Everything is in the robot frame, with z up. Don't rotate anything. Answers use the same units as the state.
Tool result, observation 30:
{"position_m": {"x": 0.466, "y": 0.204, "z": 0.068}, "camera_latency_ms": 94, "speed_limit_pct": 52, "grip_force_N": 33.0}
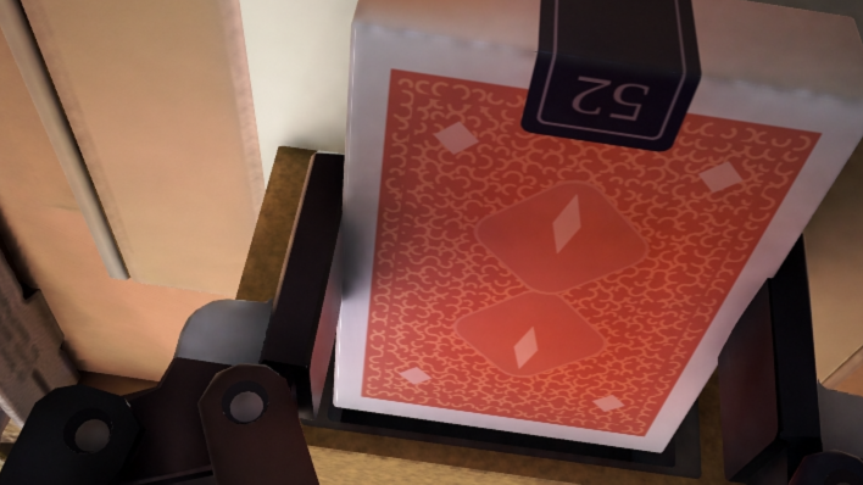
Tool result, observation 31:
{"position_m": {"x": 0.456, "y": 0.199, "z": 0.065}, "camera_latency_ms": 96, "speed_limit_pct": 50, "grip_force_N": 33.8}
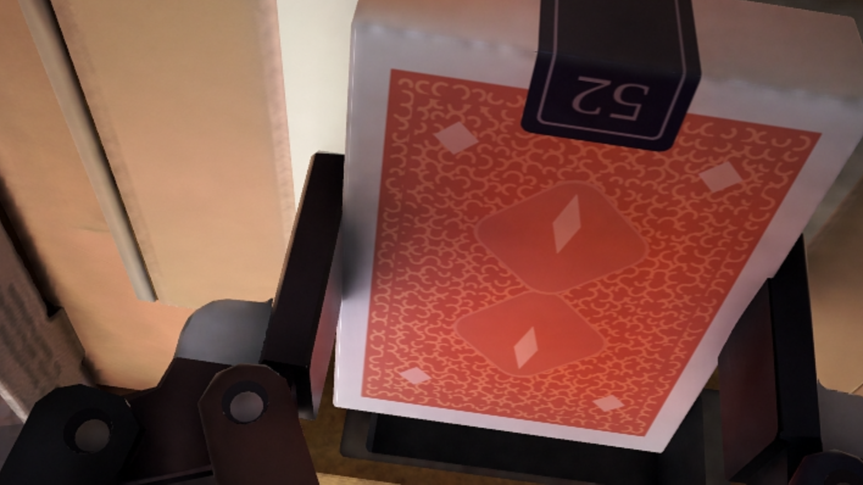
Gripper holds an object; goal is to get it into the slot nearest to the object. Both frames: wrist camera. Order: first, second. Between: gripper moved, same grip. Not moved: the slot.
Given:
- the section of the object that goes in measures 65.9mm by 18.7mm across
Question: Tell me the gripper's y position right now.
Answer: 0.199
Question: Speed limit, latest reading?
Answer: 50%
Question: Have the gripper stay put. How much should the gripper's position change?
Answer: {"x": 0.000, "y": 0.000, "z": 0.000}
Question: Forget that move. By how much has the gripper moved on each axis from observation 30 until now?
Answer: {"x": -0.010, "y": -0.005, "z": -0.003}
